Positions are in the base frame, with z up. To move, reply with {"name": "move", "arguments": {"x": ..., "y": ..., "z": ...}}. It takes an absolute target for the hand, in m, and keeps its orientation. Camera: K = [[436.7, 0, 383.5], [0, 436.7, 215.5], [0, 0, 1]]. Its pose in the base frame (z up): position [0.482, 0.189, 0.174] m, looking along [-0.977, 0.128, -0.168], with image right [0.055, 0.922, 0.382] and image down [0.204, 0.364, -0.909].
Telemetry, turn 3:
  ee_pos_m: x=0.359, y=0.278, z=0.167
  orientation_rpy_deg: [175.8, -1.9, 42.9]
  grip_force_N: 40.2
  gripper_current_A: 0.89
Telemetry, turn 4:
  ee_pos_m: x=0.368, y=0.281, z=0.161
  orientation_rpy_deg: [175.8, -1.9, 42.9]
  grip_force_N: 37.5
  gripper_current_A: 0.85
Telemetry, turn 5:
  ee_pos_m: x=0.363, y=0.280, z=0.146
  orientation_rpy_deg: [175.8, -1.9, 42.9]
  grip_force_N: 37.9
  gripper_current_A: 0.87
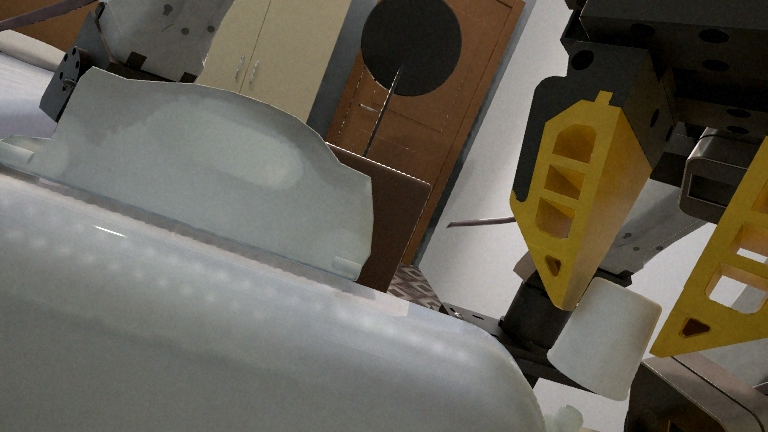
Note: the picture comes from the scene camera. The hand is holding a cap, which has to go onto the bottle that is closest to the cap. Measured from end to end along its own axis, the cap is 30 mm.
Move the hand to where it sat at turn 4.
{"name": "move", "arguments": {"x": 0.368, "y": 0.281, "z": 0.161}}

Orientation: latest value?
[175.8, -1.9, 42.9]

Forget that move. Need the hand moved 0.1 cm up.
{"name": "move", "arguments": {"x": 0.363, "y": 0.280, "z": 0.147}}
